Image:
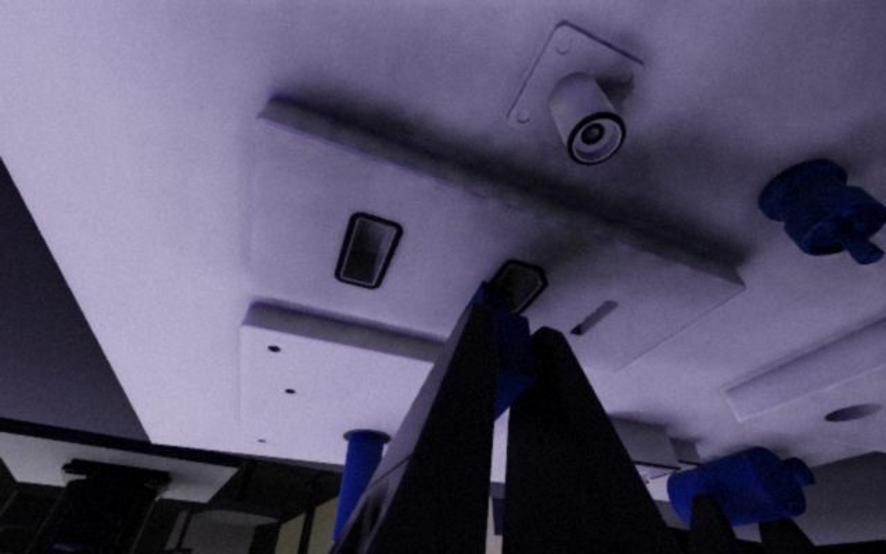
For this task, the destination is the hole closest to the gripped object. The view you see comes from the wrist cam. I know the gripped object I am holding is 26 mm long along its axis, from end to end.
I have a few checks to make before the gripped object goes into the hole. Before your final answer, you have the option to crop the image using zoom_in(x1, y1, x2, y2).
zoom_in(370, 210, 560, 400)
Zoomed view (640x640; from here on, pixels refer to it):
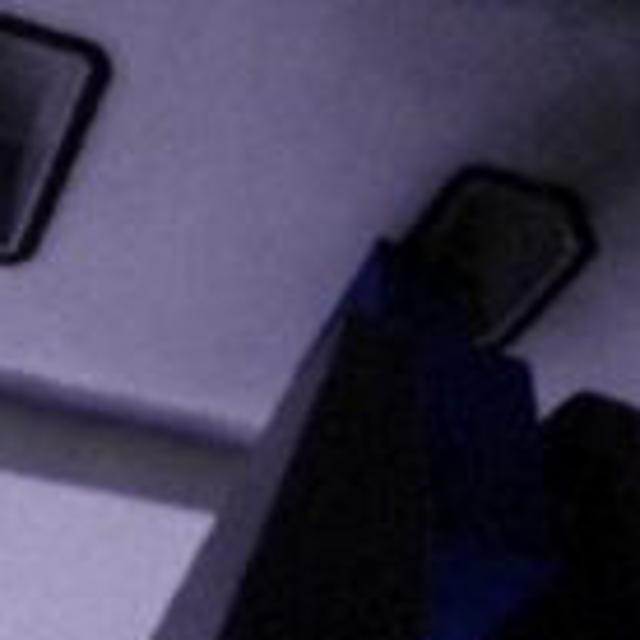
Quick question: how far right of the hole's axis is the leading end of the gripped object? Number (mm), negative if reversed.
-7.4
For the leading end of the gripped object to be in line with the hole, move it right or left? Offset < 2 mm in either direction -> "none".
right
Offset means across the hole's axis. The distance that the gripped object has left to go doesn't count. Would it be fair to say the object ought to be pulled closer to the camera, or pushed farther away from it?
pulled
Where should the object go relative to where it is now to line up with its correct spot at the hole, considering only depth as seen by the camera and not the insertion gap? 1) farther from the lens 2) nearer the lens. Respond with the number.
2
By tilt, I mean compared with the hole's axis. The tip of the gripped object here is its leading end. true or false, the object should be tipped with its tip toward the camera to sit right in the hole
true
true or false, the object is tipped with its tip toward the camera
false
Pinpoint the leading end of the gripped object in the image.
[379, 326]
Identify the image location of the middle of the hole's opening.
[472, 280]
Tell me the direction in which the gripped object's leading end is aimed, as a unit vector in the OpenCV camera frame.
[0.06, -0.66, 0.75]
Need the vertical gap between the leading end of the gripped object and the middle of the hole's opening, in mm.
1.3 mm
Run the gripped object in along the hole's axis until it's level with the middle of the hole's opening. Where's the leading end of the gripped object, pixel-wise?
[378, 313]
